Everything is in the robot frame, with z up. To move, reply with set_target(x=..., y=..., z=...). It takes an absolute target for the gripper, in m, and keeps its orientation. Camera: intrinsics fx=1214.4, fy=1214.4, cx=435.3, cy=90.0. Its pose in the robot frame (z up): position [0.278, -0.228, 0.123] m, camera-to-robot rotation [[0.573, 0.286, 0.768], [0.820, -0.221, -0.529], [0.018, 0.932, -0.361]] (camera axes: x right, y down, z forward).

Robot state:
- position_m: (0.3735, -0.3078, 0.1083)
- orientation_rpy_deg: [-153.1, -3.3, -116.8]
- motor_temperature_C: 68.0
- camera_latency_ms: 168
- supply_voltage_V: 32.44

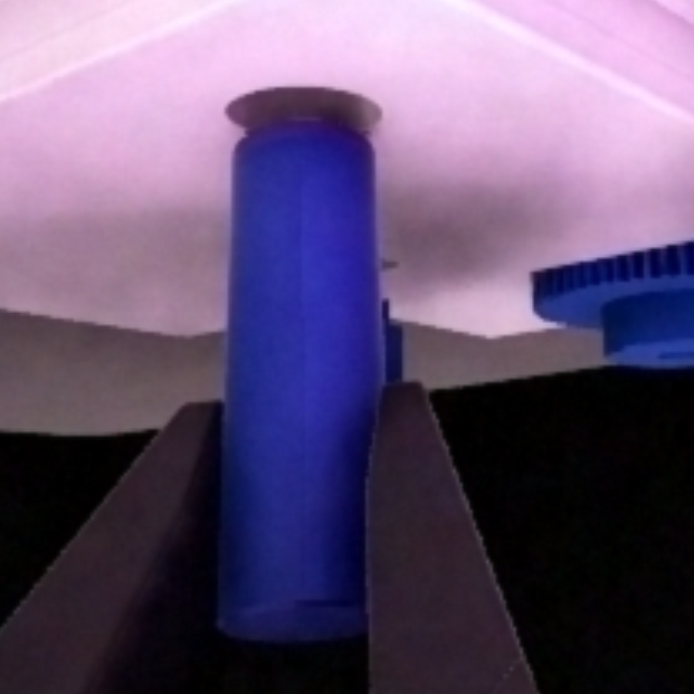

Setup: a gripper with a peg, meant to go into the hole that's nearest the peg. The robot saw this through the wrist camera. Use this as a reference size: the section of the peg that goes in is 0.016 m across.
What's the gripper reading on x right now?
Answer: 0.3735

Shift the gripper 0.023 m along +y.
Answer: set_target(x=0.3735, y=-0.2848, z=0.1083)

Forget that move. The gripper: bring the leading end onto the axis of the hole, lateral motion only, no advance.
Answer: set_target(x=0.3697, y=-0.3046, z=0.1083)
